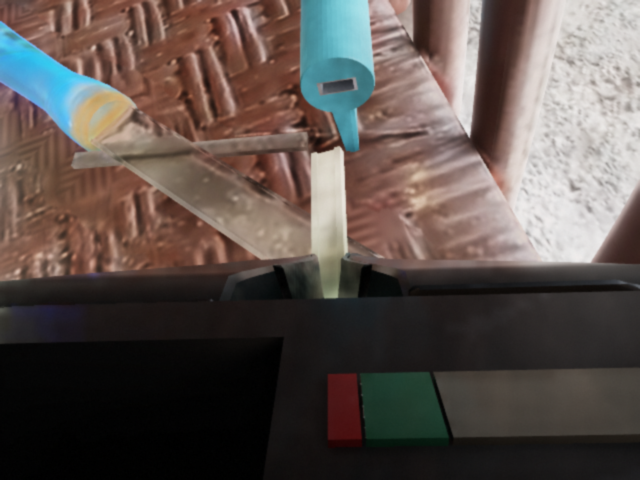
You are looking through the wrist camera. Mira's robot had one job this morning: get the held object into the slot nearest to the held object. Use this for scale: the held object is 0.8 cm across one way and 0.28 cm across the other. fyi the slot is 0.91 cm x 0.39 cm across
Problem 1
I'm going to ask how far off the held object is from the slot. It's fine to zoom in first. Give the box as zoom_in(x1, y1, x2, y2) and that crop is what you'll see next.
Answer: zoom_in(190, 0, 460, 270)
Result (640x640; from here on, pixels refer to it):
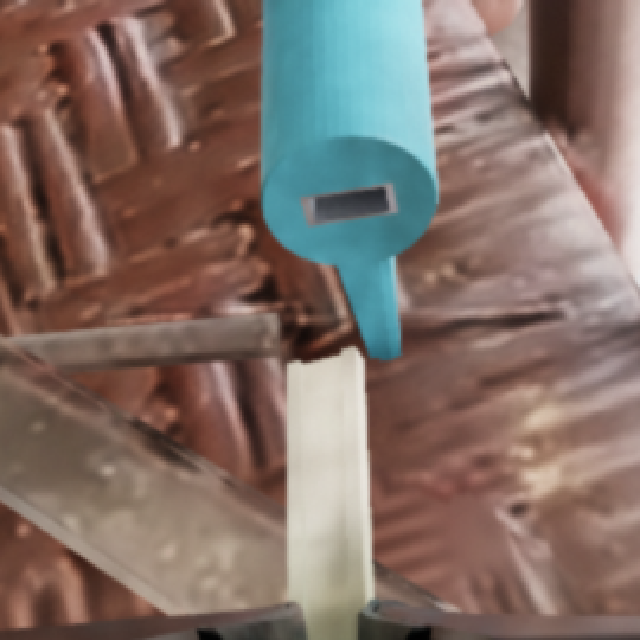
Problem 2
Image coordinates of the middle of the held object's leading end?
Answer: (325, 362)
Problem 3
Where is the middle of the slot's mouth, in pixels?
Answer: (349, 205)
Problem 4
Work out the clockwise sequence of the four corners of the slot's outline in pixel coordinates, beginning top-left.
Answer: (308, 199), (385, 186), (390, 211), (314, 223)
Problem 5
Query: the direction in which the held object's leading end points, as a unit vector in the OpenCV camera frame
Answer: [-0.01, -0.89, 0.46]
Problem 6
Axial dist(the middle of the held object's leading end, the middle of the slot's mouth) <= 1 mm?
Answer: no
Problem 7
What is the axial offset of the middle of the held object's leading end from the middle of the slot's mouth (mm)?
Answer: 23.2 mm
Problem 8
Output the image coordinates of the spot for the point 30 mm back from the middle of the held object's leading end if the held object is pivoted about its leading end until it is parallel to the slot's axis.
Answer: (330, 603)
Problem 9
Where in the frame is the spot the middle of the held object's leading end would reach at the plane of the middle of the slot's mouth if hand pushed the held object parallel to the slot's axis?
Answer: (321, 208)
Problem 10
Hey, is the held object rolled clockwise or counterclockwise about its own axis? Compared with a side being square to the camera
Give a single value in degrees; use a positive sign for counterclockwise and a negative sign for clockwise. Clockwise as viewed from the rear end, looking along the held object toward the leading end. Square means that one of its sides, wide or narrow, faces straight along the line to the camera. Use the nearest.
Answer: 20
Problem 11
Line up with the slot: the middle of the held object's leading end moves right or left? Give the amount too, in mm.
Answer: right, 3.3 mm
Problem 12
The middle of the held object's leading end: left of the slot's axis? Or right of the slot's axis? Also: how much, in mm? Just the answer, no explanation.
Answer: left, 3.3 mm
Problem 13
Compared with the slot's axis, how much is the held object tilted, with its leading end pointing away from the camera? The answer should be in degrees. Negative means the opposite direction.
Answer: -2
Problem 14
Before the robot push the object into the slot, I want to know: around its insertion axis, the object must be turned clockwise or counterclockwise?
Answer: Clockwise
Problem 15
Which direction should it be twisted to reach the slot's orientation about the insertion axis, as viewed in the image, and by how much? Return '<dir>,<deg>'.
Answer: clockwise,10
